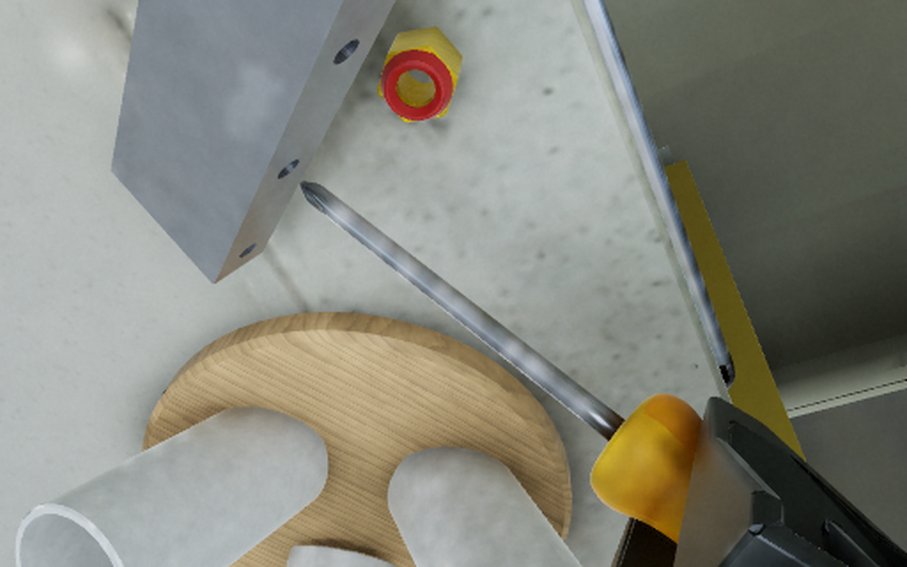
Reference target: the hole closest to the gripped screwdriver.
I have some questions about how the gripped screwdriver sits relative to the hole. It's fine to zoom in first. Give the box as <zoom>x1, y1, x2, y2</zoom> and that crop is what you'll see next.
<zoom>210, 120, 390, 300</zoom>
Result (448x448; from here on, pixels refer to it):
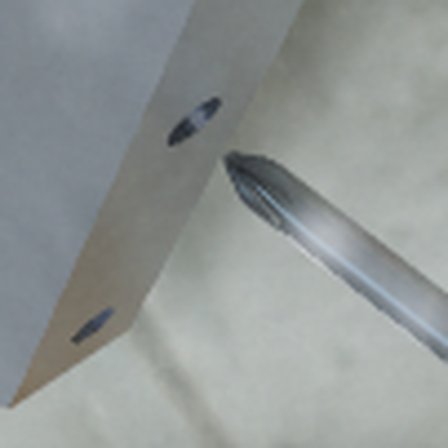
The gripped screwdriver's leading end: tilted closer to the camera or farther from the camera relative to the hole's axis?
Farther
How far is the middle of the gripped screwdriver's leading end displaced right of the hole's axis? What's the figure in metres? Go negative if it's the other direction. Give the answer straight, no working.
0.0001
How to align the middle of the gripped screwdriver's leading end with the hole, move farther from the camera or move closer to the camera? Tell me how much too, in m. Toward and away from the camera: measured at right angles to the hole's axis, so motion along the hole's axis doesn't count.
0.0078 m closer
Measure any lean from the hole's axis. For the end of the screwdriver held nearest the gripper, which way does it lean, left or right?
right
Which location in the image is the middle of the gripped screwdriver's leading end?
(225, 155)
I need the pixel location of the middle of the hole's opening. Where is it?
(194, 121)
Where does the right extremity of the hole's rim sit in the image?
(220, 98)
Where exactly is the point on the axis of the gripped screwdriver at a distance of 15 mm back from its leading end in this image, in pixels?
(322, 232)
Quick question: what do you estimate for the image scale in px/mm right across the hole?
10.0
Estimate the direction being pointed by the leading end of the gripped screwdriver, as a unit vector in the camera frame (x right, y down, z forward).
[-0.73, -0.56, 0.39]
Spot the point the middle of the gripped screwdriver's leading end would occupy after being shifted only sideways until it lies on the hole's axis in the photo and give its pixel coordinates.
(212, 141)
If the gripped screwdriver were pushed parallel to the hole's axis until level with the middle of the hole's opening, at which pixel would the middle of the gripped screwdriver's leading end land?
(208, 136)
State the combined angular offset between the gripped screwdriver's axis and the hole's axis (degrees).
23
